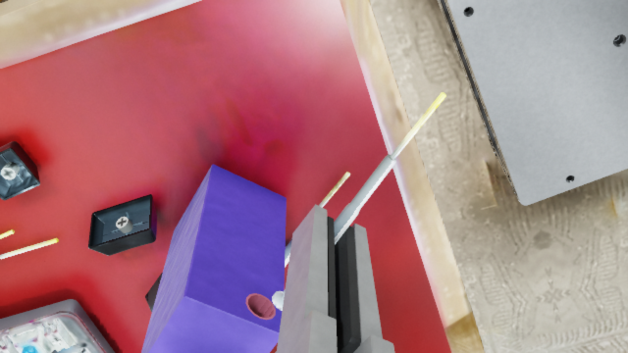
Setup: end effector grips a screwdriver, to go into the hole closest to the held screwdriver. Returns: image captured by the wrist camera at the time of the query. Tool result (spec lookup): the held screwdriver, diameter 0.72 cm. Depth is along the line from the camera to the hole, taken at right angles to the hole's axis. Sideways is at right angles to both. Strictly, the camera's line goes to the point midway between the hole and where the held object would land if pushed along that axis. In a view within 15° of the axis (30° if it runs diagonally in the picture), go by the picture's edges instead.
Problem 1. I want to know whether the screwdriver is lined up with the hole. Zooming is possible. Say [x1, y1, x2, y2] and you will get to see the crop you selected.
[220, 253, 320, 353]
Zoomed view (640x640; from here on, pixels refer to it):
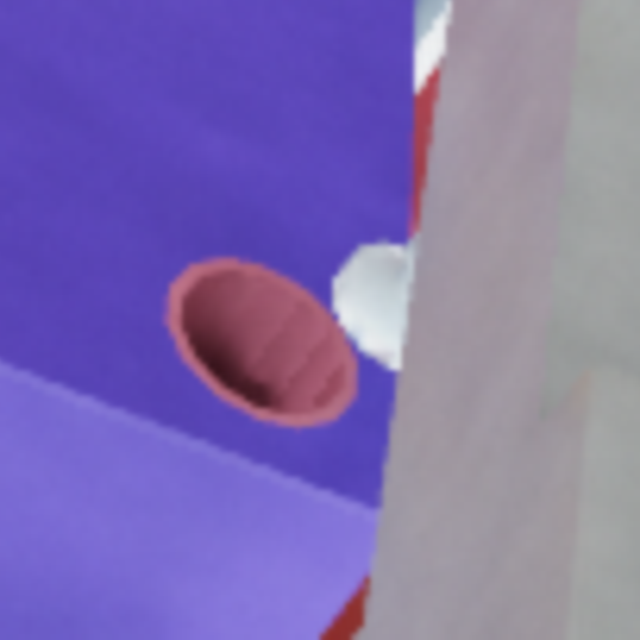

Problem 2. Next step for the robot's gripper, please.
Move the screwdriver 4.6 mm left and 3.2 mm toward the camera. Then guide it straight in.

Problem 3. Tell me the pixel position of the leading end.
(390, 324)

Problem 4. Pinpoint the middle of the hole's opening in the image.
(262, 341)

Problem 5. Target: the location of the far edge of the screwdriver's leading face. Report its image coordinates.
(414, 289)

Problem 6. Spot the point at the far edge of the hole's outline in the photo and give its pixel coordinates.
(297, 295)

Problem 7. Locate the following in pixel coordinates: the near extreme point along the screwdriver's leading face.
(364, 360)

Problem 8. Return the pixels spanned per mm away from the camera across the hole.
12.8

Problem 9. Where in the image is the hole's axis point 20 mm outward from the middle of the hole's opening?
(458, 69)

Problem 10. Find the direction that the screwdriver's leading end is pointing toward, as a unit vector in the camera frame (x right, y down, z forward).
[-0.52, 0.73, 0.44]

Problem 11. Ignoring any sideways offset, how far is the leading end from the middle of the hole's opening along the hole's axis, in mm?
3.1 mm

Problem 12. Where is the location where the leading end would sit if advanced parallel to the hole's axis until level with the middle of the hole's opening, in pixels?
(361, 363)
